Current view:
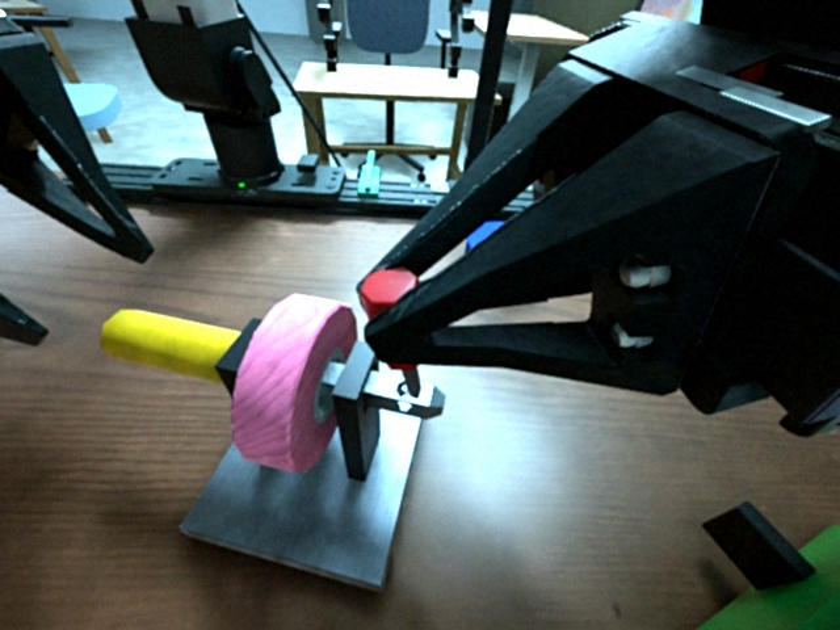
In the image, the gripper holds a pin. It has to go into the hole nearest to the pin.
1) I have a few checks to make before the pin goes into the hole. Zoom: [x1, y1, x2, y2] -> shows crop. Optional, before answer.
[350, 330, 490, 470]
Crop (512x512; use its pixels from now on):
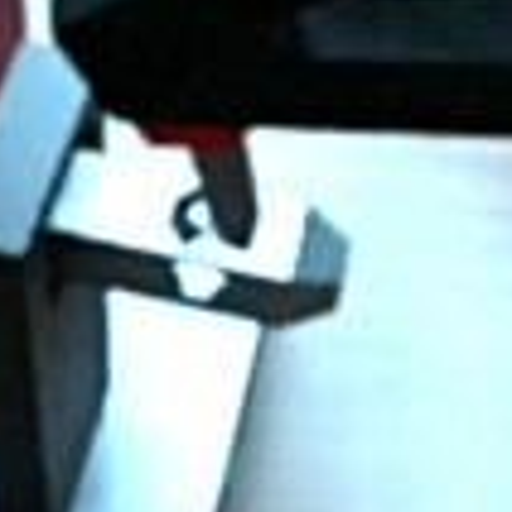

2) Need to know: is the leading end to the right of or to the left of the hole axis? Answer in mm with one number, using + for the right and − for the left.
4

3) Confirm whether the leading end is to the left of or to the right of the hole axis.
Right

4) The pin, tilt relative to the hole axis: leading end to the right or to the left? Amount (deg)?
Right, 11°

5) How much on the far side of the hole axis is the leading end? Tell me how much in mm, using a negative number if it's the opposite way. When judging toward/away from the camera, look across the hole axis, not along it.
-8

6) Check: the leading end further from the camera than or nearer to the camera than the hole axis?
Nearer
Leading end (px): [242, 245]
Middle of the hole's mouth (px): [208, 219]
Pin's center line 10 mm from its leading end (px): [229, 192]
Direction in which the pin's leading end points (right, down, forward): [0.12, 0.69, 0.72]
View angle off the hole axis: 33°
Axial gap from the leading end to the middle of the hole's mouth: 8 mm
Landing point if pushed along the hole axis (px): [238, 285]
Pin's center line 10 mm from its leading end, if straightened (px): [248, 190]
